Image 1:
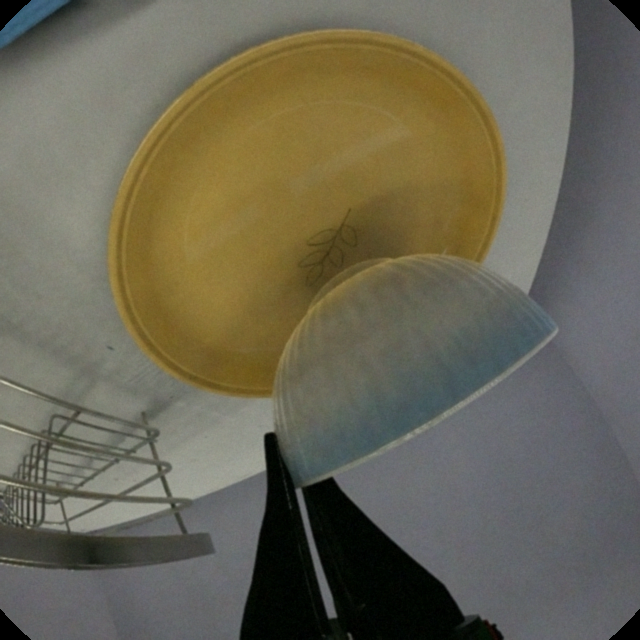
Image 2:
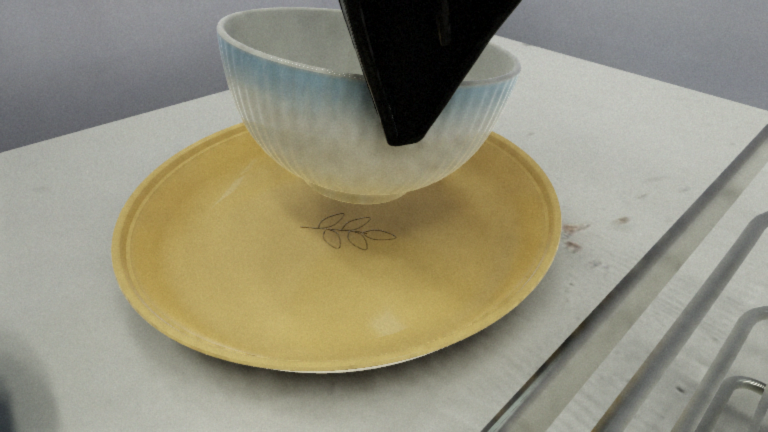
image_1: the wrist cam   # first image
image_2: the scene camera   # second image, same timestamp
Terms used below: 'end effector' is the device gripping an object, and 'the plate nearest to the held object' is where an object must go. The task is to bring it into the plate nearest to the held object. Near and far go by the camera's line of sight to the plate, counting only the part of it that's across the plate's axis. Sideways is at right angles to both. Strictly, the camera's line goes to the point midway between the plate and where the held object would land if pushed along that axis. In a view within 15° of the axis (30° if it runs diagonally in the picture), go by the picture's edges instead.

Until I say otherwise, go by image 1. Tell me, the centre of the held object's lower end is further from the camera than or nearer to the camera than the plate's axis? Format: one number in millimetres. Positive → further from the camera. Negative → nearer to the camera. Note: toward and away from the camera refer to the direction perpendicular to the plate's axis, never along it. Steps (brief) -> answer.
Image 1: leading end at (356, 295), plate at (350, 275)
Image 2: leading end at (356, 178), plate at (340, 191)
Let g be the gap along the axis, d the offset away from image 1's camera, and s the offset to the right in image 1
s ≈ -3.2 mm
In image 1 it looks 8.6 mm out along the axis: 0.76 g + 0.65 d + 0.01 s = 8.6
In image 2 it looks 8.0 mm across the axis (right is positive): 0.78 d - 0.62 s = 8.0
Solving: g = 4.8 mm, d = 7.7 mm
Answer: +7.7
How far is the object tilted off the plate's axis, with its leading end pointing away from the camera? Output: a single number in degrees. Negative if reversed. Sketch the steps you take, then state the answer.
If it were straight, the object would be seen about 53° from end-on
It's seen about 63° from end-on
Its rear end leans 63 - 53 = 10° further from the camera, so its leading end points nearer to the camera
Answer: -10
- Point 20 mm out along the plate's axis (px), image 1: (373, 306)
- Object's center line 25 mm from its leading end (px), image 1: (384, 340)
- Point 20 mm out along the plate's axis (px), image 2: (336, 153)
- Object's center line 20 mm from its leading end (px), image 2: (361, 138)
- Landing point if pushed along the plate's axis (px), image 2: (357, 187)
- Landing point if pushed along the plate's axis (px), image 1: (351, 288)
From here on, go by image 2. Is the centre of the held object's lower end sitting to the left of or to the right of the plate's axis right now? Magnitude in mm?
8.0 mm right
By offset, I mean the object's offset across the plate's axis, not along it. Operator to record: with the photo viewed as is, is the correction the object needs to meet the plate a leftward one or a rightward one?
Leftward
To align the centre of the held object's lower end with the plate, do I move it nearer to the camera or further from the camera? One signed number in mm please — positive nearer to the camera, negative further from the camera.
+2.4
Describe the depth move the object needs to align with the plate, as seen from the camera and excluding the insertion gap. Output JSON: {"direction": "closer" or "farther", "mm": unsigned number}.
{"direction": "closer", "mm": 2.4}
